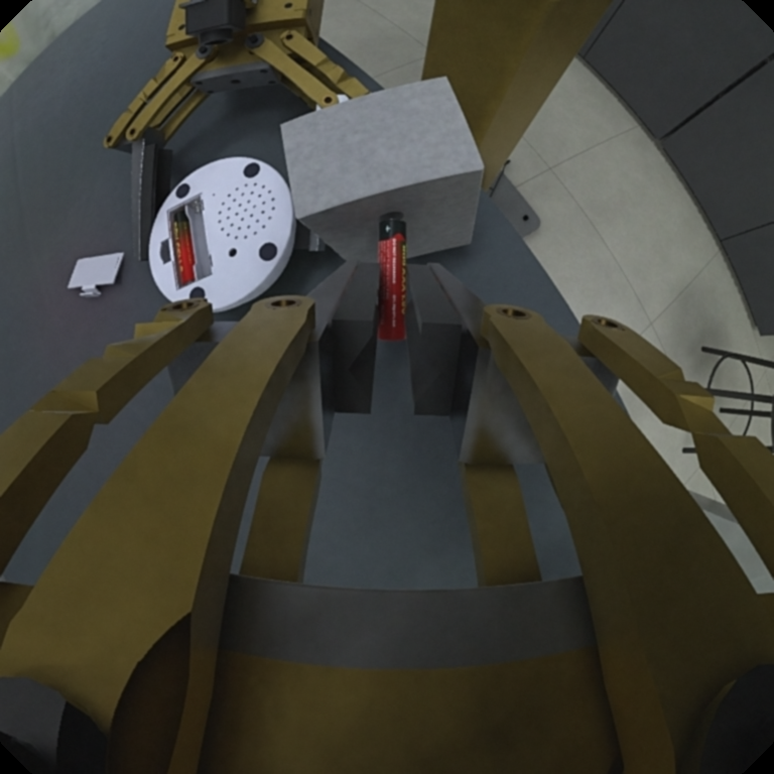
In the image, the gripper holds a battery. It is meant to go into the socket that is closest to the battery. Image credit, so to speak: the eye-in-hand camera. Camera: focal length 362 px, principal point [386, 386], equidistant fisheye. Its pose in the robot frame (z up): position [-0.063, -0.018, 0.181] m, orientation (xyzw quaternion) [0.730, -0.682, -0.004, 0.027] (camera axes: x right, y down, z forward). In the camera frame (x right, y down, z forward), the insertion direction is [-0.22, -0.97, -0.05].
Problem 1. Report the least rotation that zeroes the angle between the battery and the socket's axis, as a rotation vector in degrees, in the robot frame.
[-3, 10, 13]
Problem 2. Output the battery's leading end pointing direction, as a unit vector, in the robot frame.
[0.98, 0.07, 0.19]
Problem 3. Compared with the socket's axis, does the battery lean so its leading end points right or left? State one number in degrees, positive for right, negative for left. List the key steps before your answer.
Leading end at [392, 219]
30 mm back along its center line: [392, 300]
If it were straight, that would be at [412, 296]
The difference has a component of 20.6 px left
At about 2.81 px/mm, that's 20.6 / 2.81 = 7.3 mm
Its rear end leans asin(7.3 / 30) = 14° that way, so its leading end points right
=> 14
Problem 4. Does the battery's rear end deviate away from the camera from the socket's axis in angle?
Yes
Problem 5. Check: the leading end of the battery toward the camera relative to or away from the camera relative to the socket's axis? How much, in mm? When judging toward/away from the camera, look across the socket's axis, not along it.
Toward, 8.1 mm
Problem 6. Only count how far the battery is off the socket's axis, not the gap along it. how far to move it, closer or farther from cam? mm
farther, 8.1 mm
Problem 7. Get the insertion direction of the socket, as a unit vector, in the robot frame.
[0.96, 0.29, 0.00]
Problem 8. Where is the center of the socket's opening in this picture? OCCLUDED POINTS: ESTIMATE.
[390, 218]
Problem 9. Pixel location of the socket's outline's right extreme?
[404, 214]
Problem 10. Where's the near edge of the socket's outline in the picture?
[388, 212]
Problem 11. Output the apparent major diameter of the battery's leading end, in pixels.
28 px
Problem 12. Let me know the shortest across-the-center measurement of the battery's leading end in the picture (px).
6 px
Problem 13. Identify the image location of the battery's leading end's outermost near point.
[391, 216]
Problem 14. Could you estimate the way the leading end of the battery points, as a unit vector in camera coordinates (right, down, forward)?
[0.01, -0.97, -0.23]
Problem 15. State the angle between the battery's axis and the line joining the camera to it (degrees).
77°
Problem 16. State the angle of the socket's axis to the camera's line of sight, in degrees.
67°
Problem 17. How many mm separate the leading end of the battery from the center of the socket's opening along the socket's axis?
4.3 mm
